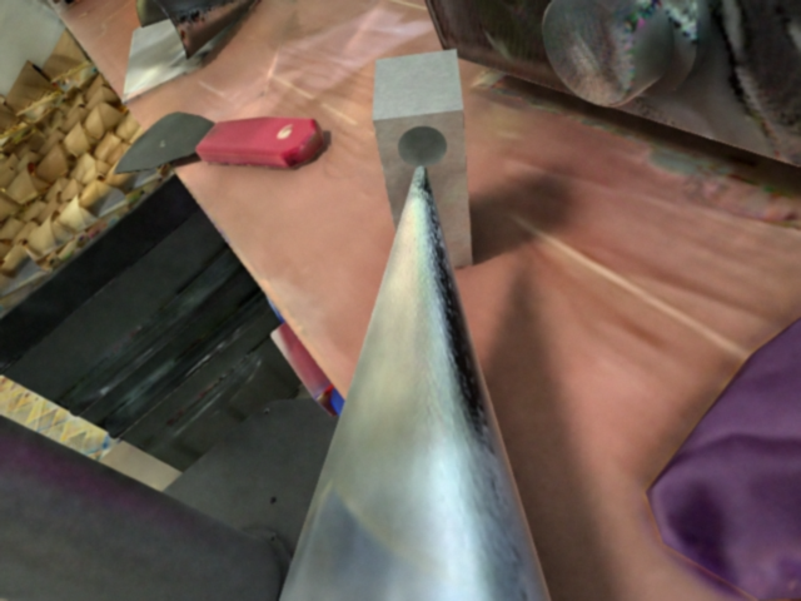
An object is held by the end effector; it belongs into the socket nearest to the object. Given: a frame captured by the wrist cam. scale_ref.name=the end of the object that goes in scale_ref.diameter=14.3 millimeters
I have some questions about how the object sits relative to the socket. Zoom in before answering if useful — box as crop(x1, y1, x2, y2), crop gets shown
crop(260, 50, 500, 290)
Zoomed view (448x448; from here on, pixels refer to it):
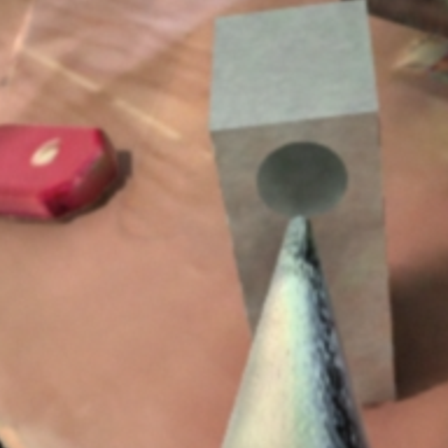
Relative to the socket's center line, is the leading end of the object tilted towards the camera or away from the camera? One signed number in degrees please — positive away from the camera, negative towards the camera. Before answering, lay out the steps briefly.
If it were straight, the object would be seen about 38° from end-on
It's seen about 50° from end-on
Its rear end leans 50 - 38 = 12° away from the camera, so its leading end points towards the camera
Answer: -12
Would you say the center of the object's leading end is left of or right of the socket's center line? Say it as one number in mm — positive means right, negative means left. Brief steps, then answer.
Leading end at [300, 215], socket at [302, 181]
Gap along the axis ≈ 2.9 mm
Pushed straight in, it lands at [300, 205]
Its miss has a component of 2.9 px left
Scale that way ≈ 5.59 px/mm
Offset = 2.9 / 5.59 = 0.5 mm
Answer: -0.5
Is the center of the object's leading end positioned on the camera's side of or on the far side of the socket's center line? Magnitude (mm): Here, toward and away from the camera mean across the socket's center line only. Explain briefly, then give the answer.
Leading end at [300, 215], socket at [302, 181]
Gap along the axis ≈ 2.9 mm
Pushed straight in, it lands at [300, 205]
Its miss has a component of 23.9 px away from the camera
Scale that way ≈ 4.62 px/mm
Offset = 23.9 / 4.62 = 5.2 mm
Answer: far side, 5.2 mm
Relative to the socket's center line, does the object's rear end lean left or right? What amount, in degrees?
left, 2°
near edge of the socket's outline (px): [300, 141]
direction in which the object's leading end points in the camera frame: [0.03, -0.89, 0.45]
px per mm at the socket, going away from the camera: 4.7
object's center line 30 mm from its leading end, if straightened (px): [304, 332]
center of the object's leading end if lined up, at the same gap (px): [302, 191]
